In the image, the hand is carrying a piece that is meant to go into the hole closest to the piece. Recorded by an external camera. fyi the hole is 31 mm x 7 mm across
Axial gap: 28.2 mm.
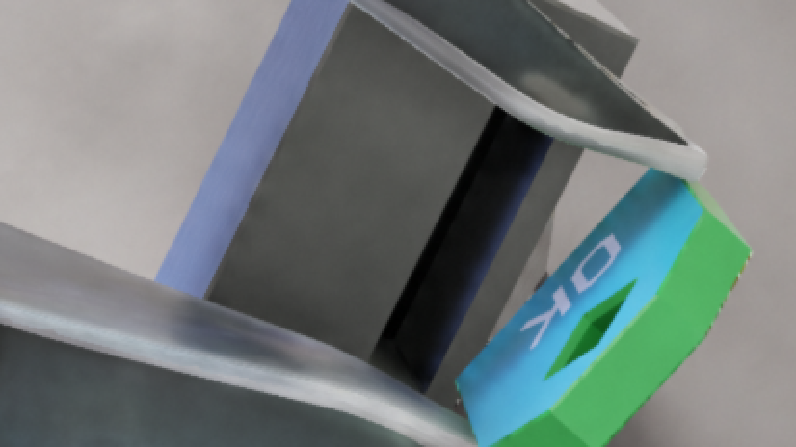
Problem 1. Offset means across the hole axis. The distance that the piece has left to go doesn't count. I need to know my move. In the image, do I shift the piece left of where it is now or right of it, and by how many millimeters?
Left of it, 7 mm
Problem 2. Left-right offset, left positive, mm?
-7 mm
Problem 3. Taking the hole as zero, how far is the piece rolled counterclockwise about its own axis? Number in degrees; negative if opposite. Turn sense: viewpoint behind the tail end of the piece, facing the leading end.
-16
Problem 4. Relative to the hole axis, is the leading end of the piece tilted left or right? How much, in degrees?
right, 4°
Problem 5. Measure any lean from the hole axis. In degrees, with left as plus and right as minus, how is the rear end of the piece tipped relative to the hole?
+4°
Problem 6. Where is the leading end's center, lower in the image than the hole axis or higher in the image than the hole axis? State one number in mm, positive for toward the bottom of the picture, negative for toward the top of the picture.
-2
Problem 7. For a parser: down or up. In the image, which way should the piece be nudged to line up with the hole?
down
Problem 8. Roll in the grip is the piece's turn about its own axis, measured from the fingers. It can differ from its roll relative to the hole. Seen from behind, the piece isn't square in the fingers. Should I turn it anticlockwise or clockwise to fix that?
anticlockwise
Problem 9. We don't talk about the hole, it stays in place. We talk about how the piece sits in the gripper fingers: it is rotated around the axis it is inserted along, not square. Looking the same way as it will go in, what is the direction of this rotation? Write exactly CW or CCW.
CW
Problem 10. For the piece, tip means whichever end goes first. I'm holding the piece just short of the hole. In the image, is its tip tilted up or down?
Down
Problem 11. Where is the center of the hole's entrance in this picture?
(461, 248)
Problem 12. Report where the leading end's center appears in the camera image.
(581, 287)
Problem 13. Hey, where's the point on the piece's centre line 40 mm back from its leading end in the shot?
(627, 374)
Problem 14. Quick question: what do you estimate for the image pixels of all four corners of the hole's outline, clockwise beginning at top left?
(499, 98), (560, 126), (424, 395), (364, 368)
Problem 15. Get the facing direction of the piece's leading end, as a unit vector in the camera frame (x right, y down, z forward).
[-0.02, -0.21, 0.98]
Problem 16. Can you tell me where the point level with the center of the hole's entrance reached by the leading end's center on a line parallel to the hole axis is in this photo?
(532, 225)
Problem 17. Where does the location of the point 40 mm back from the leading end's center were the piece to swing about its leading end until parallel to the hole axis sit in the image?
(660, 388)
